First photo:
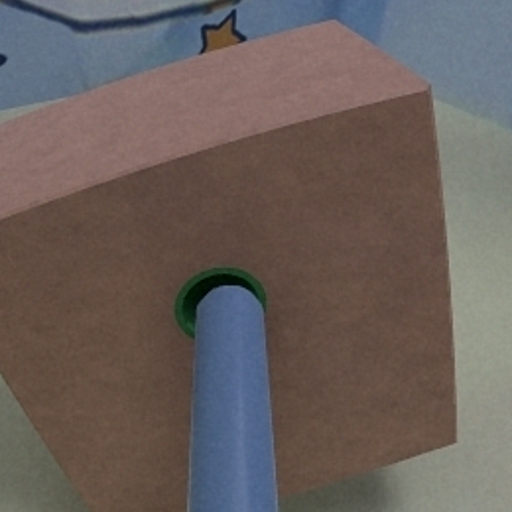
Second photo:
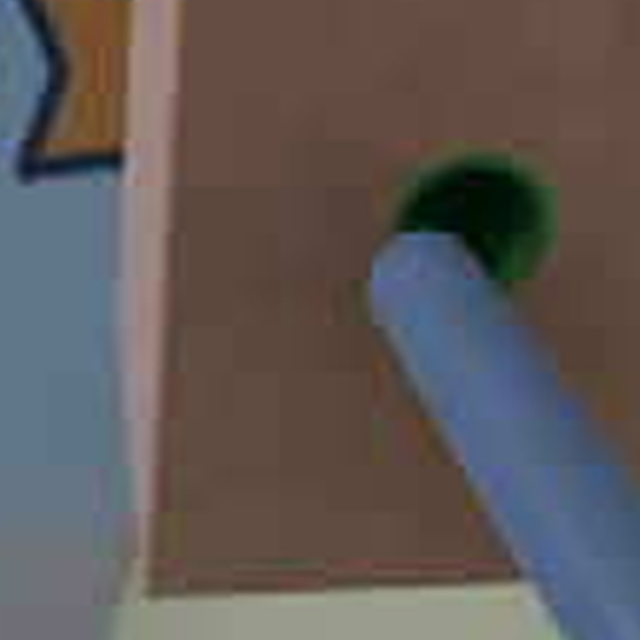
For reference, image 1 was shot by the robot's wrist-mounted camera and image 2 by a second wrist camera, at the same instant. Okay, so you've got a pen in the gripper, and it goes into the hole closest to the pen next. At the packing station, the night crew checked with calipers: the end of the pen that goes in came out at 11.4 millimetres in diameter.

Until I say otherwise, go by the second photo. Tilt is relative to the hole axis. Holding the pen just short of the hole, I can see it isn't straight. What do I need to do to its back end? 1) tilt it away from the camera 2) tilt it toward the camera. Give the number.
2
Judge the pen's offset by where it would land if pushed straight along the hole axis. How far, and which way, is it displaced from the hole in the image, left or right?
6.5 mm left
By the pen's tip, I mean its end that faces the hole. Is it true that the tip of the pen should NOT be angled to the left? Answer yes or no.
yes
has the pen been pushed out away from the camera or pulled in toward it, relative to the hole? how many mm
pulled in toward the camera, 4.9 mm
